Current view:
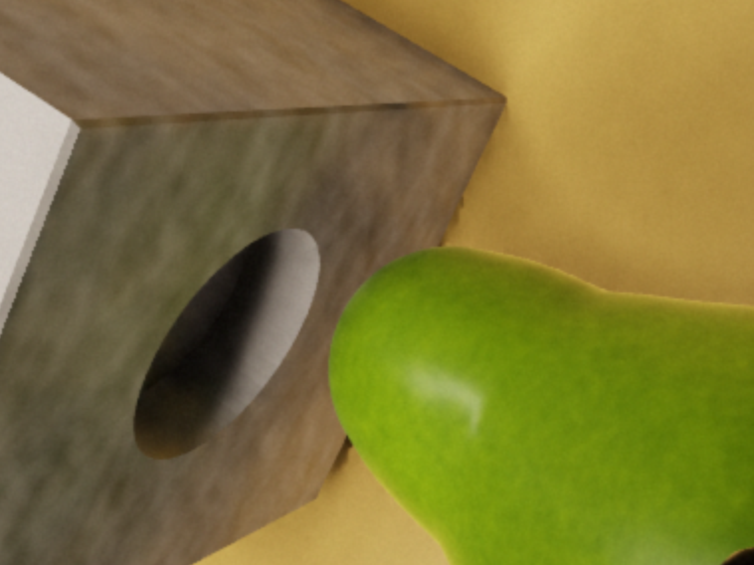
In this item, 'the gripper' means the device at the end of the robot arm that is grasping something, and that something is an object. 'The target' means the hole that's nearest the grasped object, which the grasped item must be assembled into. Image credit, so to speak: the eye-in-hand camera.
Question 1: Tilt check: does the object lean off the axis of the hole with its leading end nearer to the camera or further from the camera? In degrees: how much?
further, 1°
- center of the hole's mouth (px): (231, 345)
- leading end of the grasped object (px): (361, 306)
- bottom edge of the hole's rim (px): (151, 459)
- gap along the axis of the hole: 13 mm
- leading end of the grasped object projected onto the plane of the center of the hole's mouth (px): (286, 257)
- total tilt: 1°
